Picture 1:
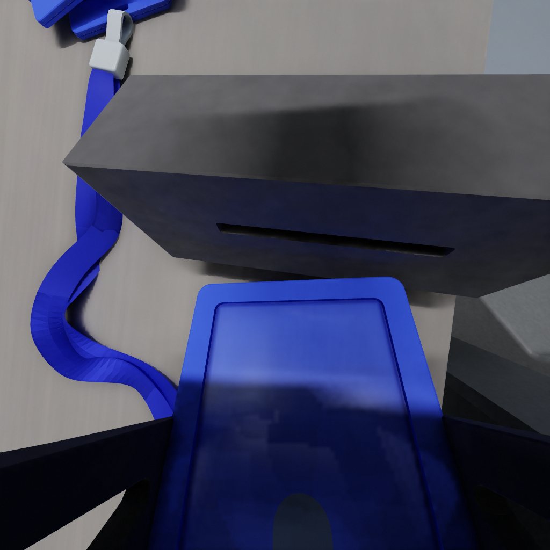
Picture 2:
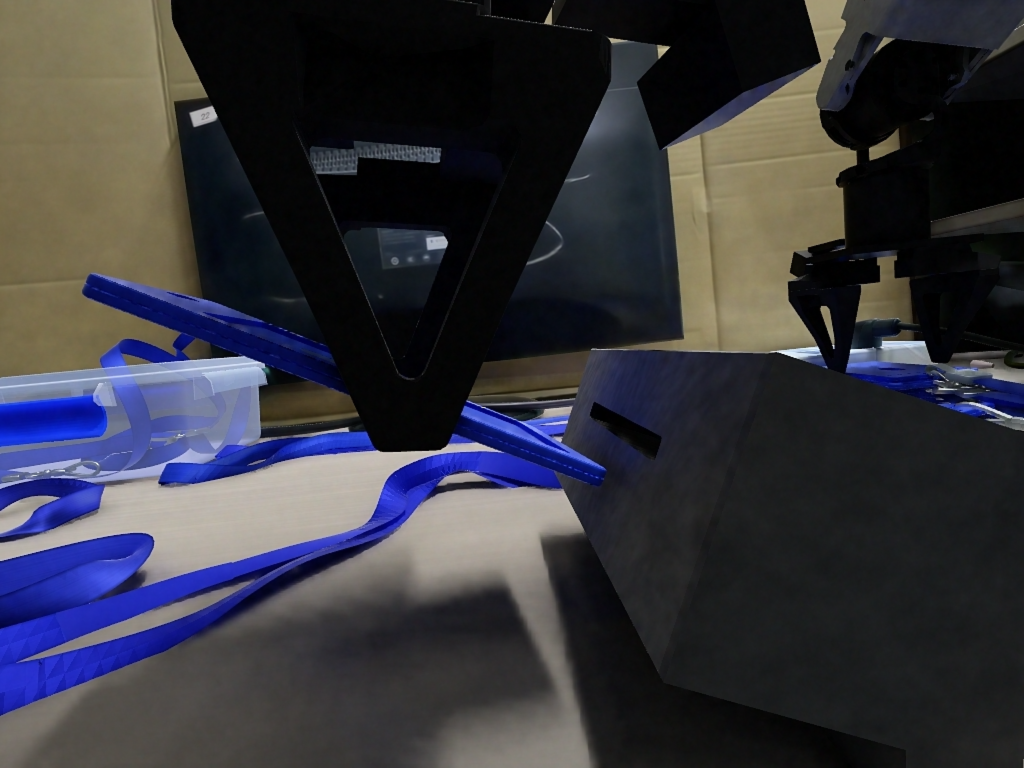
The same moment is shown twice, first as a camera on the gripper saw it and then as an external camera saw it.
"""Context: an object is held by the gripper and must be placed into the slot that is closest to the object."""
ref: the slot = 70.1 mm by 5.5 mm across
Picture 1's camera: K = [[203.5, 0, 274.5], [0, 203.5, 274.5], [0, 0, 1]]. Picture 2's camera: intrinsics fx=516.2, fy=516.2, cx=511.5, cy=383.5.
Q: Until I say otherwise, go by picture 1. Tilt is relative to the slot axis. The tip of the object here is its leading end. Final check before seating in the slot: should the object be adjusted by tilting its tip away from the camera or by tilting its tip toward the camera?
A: It should be adjusted by tilting its tip 5.3° toward the camera.
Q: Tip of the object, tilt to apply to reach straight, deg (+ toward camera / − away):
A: 5.3°
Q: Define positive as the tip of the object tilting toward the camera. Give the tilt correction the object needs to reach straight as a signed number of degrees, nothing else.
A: 5.3
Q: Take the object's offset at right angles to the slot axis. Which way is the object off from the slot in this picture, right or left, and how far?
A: Left, 8.0 mm
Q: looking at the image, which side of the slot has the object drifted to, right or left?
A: left
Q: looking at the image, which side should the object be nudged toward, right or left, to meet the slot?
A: right
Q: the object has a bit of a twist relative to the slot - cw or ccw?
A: ccw
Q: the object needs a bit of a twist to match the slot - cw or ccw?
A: cw
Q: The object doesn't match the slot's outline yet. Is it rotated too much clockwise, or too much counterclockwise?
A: It's rotated too much counterclockwise.
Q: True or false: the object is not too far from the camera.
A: False
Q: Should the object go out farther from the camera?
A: No
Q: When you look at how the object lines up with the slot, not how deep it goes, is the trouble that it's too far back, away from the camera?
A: Yes
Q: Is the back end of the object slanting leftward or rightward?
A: It slants rightward.
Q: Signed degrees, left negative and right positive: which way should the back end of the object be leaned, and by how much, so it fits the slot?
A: -9.7°
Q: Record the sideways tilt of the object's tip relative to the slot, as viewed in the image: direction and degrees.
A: Left, 9.7°
